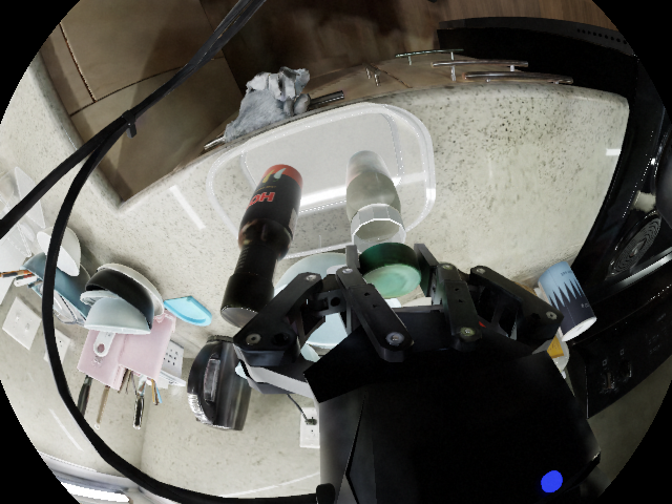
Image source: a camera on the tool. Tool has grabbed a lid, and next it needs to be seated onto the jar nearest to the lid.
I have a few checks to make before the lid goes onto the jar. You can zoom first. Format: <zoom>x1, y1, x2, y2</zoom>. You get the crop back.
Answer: <zoom>320, 190, 440, 310</zoom>
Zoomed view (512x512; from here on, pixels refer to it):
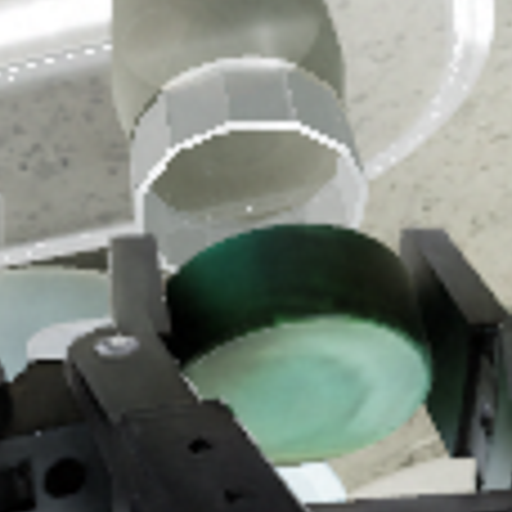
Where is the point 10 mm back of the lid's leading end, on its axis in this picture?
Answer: [290, 361]
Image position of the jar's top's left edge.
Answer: [134, 231]
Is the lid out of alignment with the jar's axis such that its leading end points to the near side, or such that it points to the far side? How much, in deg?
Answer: 1° to the near side
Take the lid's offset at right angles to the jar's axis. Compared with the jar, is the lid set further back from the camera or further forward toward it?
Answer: Further back
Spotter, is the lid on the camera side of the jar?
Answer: No
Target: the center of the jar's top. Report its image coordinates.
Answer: [251, 210]
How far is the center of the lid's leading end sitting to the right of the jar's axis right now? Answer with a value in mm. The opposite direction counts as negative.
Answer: 2
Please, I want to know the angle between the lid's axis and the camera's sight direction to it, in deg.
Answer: 52
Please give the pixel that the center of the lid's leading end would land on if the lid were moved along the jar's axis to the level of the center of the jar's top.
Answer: [274, 266]
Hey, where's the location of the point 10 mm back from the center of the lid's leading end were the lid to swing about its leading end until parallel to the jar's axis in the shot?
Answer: [290, 360]
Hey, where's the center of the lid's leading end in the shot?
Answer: [282, 310]
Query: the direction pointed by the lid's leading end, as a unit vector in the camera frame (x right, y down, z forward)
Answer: [0.00, -0.75, 0.66]
